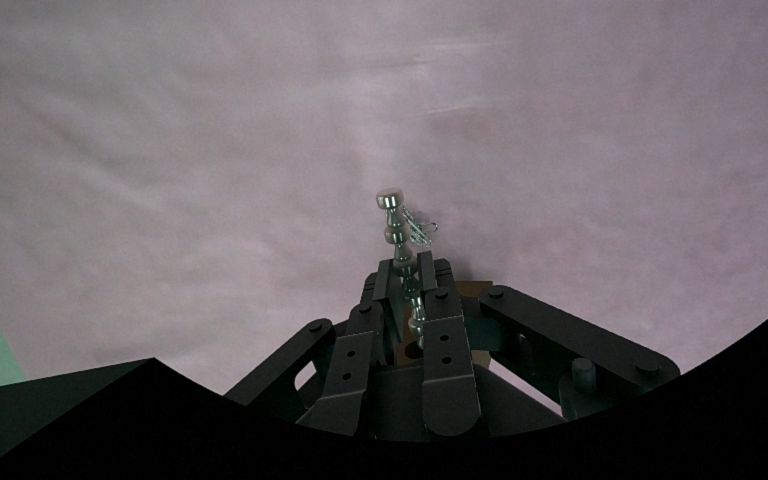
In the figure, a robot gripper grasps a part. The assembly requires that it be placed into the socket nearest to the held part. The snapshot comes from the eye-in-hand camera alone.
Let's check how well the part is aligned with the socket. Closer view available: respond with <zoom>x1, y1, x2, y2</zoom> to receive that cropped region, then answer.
<zoom>380, 270, 490, 380</zoom>
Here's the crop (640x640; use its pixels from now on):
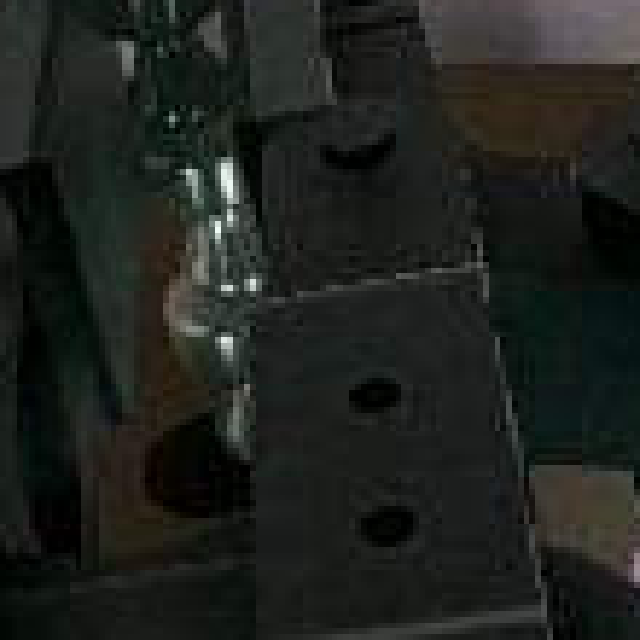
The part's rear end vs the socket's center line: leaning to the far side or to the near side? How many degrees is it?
Far side, 1 degree
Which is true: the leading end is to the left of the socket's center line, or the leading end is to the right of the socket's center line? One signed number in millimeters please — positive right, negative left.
5.2
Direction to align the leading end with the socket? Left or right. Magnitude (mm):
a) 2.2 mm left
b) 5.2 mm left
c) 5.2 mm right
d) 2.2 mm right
b
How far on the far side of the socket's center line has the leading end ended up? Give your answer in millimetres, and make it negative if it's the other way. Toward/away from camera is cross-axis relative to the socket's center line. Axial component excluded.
-2.4
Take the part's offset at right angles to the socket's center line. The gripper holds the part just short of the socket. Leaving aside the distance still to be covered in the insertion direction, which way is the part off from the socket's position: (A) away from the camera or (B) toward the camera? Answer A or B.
B
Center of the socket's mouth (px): (217, 461)
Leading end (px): (273, 437)
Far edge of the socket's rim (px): (204, 412)
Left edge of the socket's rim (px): (140, 483)
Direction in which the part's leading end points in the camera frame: [0.26, 0.89, 0.37]
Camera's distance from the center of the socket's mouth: 20.3 cm
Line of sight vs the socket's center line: 51 degrees
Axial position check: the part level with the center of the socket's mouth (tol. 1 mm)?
No
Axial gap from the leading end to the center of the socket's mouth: 2.8 mm
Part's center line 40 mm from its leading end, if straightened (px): (164, 44)
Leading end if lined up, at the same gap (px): (210, 436)
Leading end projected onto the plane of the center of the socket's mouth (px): (280, 463)
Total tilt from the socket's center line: 1 degree
